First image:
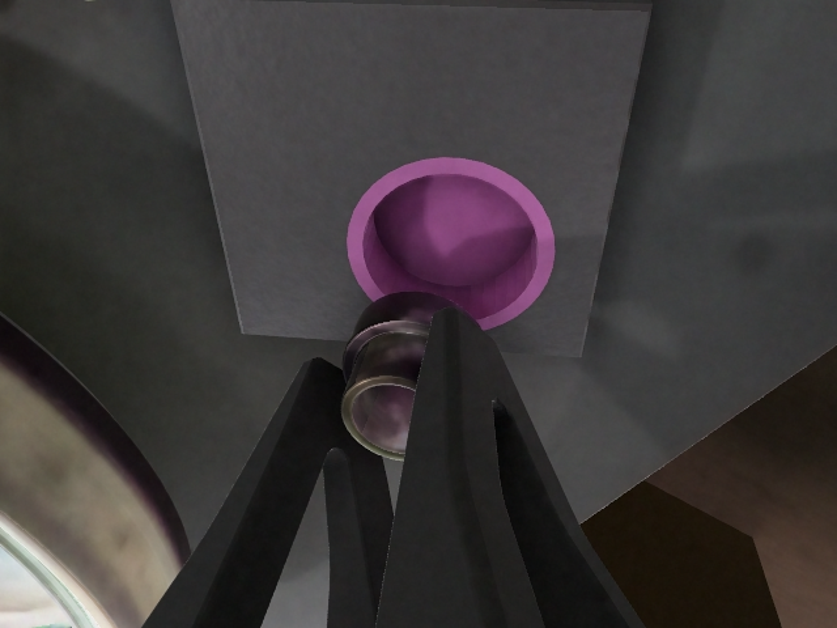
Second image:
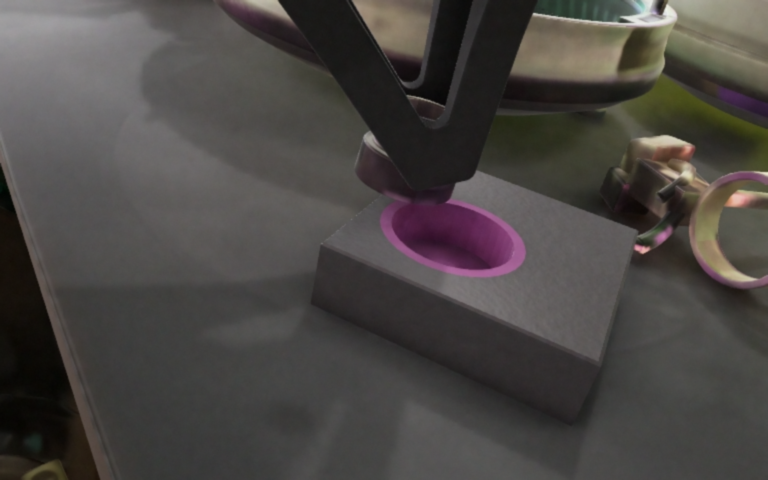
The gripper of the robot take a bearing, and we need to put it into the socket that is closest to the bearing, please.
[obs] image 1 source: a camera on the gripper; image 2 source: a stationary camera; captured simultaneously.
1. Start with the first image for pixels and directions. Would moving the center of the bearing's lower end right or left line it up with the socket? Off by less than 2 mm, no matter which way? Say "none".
right
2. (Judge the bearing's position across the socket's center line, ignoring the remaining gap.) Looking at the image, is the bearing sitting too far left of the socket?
Yes
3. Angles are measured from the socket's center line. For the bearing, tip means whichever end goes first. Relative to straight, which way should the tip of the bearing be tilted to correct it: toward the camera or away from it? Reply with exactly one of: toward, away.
toward
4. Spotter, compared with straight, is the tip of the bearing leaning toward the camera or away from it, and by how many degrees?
Away from the camera, 2°
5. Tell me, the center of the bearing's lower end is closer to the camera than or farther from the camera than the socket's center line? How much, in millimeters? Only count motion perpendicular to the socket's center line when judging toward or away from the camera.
farther, 16.9 mm
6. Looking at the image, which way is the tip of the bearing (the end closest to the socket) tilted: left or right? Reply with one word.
right
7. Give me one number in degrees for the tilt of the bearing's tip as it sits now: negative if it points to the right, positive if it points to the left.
-6°
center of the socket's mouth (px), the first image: [449, 254]
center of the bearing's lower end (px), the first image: [421, 346]
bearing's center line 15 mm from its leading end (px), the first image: [402, 403]
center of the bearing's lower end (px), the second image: [402, 182]
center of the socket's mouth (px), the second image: [453, 233]
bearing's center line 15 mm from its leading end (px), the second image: [420, 125]
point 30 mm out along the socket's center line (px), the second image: [487, 114]
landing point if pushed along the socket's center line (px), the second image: [397, 201]
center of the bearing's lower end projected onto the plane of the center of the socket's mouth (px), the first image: [424, 327]
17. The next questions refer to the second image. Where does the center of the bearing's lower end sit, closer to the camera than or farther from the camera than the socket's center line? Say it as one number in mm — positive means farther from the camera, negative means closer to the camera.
8.4
